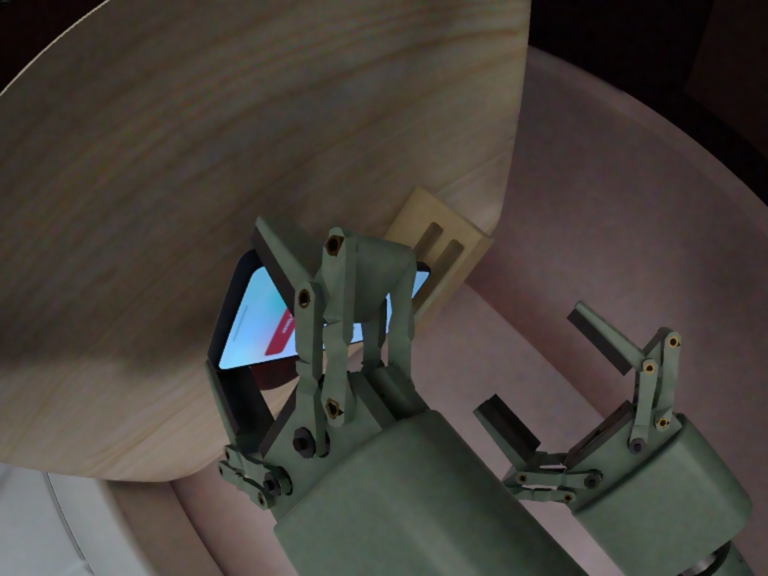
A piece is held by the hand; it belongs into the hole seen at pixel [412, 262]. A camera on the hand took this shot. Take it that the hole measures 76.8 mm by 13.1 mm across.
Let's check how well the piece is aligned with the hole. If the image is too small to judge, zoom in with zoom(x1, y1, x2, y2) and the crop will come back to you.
zoom(140, 80, 550, 490)
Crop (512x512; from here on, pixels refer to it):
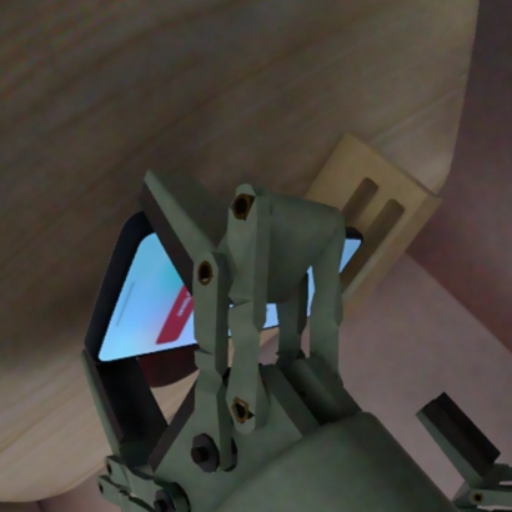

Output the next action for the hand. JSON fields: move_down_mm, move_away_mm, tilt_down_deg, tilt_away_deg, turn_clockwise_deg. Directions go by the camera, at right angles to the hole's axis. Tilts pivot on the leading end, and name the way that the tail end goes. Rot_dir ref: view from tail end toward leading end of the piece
{"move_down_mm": -31.3, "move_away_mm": -5.3, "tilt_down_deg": 0, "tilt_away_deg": 2, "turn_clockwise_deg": 1}

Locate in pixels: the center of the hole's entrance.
(340, 228)

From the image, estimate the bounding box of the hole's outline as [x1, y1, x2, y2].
[303, 175, 380, 277]

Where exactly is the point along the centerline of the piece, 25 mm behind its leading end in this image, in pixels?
(310, 277)

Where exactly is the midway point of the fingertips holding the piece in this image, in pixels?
(121, 259)

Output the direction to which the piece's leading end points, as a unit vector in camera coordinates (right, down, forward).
[0.57, -0.02, 0.82]

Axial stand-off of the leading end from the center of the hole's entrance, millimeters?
1.4 mm

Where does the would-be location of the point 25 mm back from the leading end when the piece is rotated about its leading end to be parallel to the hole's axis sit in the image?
(309, 277)

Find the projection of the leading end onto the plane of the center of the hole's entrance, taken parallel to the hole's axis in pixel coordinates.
(333, 275)
